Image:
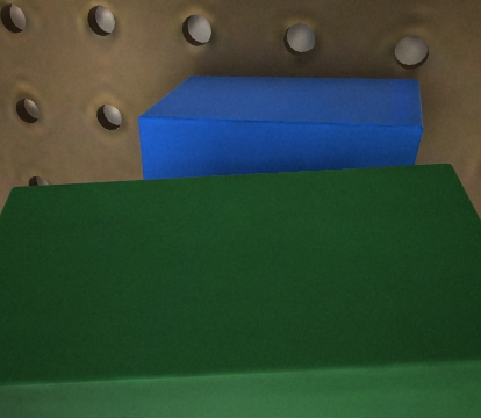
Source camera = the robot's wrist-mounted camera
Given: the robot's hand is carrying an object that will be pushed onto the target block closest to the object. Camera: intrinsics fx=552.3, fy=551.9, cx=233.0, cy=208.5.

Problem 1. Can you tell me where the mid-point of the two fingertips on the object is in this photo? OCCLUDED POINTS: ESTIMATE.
[236, 340]

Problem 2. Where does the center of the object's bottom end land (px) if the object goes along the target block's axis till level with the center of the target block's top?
[265, 235]

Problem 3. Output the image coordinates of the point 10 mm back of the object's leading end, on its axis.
[236, 359]

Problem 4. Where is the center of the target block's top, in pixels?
[265, 253]

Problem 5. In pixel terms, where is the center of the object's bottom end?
[234, 309]

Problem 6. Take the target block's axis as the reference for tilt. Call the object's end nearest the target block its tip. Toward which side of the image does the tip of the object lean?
Left

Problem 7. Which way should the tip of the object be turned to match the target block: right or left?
Right

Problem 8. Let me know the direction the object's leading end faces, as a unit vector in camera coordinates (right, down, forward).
[-0.02, -0.66, 0.75]

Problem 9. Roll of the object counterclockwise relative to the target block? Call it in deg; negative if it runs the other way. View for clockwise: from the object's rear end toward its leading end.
0

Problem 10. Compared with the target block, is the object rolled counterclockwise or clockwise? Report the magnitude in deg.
0 deg

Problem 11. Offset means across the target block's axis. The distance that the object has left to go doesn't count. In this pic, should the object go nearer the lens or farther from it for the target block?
Farther

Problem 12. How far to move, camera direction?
4.5 mm away from the camera.

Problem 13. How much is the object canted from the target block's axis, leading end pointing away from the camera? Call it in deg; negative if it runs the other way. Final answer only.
-8

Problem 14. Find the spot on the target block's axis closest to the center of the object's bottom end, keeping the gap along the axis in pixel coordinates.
[234, 329]

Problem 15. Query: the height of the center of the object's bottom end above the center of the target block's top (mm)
25.5
